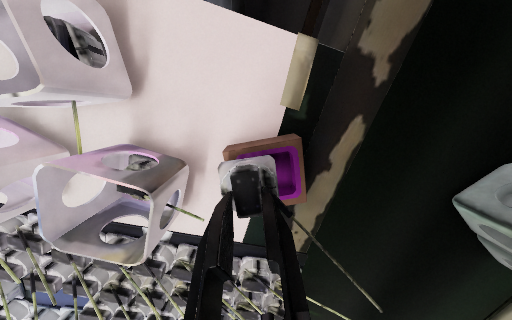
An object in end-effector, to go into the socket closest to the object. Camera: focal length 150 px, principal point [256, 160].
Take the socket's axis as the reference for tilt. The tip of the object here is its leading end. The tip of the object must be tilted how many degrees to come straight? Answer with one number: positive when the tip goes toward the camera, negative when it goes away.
+7°

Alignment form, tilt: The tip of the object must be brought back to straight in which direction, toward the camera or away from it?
The tip must be brought back 7° toward the camera.

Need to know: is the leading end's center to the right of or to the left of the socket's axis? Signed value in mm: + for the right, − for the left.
-20.1

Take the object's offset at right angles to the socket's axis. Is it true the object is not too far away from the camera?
Yes

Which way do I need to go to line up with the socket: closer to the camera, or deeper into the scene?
Deeper into the scene.

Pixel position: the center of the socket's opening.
[269, 177]

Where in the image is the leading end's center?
[249, 183]

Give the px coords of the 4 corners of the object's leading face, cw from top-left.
[216, 162], [273, 153], [280, 203], [226, 210]

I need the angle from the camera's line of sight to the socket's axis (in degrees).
25

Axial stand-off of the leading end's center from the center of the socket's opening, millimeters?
17.3 mm

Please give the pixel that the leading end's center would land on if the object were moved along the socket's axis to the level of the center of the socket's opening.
[249, 175]

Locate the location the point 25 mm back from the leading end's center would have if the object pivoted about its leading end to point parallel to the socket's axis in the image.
[248, 198]
